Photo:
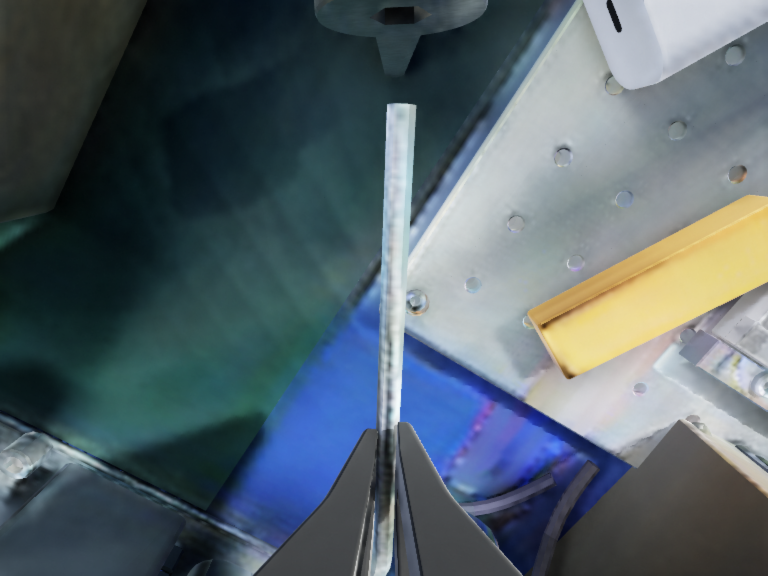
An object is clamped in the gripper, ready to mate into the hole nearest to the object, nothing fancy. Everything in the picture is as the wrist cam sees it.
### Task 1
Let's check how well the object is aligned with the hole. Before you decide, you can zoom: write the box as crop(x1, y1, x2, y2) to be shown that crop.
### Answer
crop(210, 0, 510, 300)
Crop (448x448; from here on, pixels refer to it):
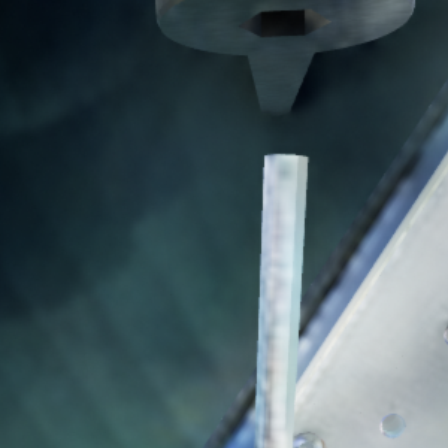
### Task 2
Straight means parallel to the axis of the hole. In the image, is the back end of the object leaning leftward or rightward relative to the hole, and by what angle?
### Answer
Leftward, 4°
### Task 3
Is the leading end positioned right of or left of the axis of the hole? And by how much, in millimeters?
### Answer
Left, 0.2 mm
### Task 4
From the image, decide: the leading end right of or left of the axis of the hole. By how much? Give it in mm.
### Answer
Left, 0.2 mm
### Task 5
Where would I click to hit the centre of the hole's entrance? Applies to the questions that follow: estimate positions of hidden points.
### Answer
(284, 24)
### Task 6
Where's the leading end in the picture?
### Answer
(286, 156)
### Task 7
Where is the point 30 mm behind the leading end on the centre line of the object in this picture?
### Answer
(276, 382)
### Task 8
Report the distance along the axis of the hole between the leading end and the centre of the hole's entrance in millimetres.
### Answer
14.9 mm
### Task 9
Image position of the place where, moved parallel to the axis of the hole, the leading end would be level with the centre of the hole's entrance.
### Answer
(282, 25)
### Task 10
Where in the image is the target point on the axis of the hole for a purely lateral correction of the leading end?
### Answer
(288, 155)
